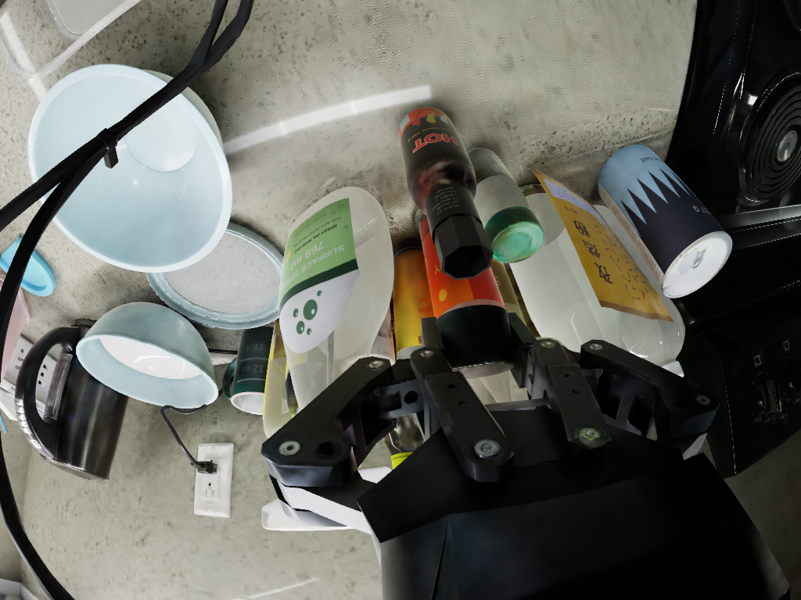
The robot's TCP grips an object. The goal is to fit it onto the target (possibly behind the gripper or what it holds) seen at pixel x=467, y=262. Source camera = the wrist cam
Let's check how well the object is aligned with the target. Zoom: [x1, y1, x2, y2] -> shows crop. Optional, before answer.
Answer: [340, 200, 530, 390]
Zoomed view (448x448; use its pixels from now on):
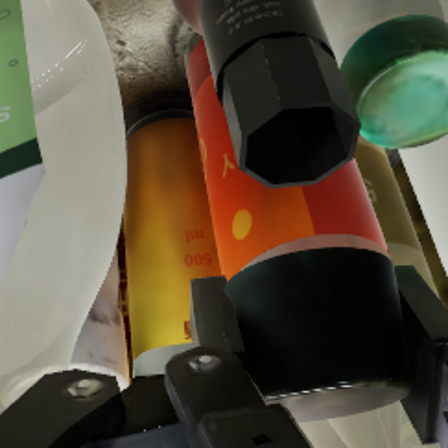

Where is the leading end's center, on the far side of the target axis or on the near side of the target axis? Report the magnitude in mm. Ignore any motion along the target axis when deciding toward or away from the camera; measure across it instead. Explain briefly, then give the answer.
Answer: Leading end at (308, 279), target at (299, 147)
Gap along the axis ≈ 33.6 mm
Pushed straight on, it lands at (274, 154)
Its miss has a component of 0.2 px to the far side
Scale that way ≈ 2.96 px/mm
Offset = 0.2 / 2.96 = 0.1 mm
Answer: 0.1 mm to the far side

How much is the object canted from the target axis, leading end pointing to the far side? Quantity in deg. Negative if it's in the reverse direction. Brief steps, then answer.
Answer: If it were straight, the object would be seen about 58° from end-on
It's seen about 71° from end-on
Its rear end leans 71 - 58 = 13° to the far side, so its leading end points to the near side
Answer: -13

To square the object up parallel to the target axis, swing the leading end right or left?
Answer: left

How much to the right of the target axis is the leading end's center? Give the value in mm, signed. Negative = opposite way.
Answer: -5.7

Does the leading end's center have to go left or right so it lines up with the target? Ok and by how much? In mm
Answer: 5.7 mm right
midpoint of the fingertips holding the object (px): (301, 311)
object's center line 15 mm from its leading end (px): (318, 353)
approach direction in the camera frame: [-0.10, -0.79, 0.60]
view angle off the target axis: 49 deg
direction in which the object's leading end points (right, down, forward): [-0.06, -0.92, 0.39]
